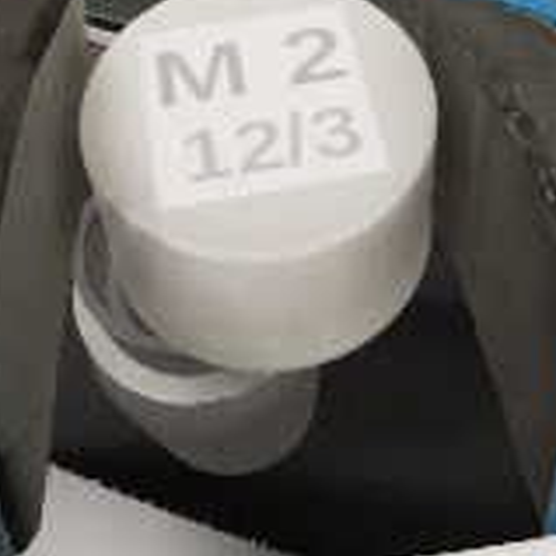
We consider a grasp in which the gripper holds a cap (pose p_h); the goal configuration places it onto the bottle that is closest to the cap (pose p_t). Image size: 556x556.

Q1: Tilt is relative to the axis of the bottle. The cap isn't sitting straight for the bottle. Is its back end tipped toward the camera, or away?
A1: Away
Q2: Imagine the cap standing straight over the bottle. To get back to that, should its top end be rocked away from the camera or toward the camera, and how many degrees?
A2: Toward the camera, 13 degrees.
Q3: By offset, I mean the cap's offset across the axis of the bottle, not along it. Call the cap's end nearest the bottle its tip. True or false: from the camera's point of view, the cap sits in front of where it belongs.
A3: True
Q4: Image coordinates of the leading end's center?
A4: [269, 225]
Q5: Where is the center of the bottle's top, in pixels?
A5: [173, 249]
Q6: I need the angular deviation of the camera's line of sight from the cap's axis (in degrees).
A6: 31
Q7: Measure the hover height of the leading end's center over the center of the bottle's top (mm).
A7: 36.3
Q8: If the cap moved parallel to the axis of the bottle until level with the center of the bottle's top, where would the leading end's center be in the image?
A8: [275, 293]
